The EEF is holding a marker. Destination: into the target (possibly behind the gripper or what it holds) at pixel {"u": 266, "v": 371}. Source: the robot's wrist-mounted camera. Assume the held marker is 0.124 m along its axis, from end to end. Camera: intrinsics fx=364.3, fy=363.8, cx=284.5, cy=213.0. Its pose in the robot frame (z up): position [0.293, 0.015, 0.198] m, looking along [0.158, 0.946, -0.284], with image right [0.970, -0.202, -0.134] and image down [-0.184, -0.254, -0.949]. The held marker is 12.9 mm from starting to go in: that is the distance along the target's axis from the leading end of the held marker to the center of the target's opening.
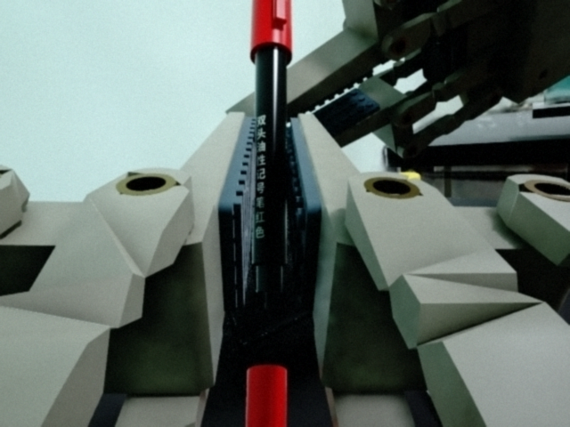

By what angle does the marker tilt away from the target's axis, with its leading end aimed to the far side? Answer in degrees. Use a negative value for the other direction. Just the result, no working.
+24
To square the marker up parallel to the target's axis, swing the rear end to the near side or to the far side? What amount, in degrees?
far side, 24°
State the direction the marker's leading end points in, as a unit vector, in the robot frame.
[-0.22, -0.50, -0.84]
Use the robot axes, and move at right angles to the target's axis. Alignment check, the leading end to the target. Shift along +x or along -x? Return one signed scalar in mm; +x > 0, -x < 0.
-0.4
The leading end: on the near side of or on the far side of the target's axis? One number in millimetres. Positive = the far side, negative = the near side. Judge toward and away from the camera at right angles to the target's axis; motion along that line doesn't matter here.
-6.0
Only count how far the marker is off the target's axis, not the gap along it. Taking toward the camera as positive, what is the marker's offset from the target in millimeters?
6.0 mm
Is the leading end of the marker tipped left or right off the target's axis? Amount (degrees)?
right, 1°
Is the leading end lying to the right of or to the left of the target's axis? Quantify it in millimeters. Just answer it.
right, 0.2 mm
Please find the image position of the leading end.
[268, 310]
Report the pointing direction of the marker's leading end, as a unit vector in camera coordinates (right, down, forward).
[0.00, 0.96, -0.27]
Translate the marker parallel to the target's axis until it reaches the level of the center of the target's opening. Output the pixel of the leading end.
[268, 363]
